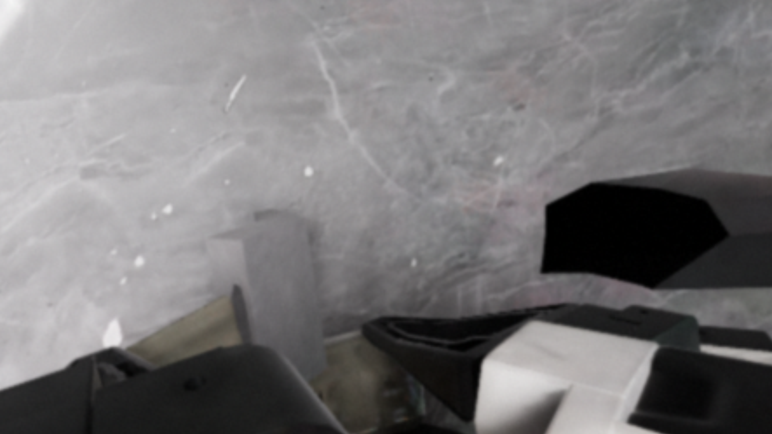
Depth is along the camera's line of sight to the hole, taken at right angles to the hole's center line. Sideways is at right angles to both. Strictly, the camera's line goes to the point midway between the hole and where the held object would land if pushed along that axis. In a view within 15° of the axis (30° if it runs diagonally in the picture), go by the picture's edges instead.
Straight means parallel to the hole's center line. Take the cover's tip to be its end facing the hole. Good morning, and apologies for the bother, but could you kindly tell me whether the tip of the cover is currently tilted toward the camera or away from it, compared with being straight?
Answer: Toward

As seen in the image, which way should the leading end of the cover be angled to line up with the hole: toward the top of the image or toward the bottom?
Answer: bottom

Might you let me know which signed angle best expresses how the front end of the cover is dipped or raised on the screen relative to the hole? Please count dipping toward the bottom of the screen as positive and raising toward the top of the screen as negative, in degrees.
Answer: -2.9°
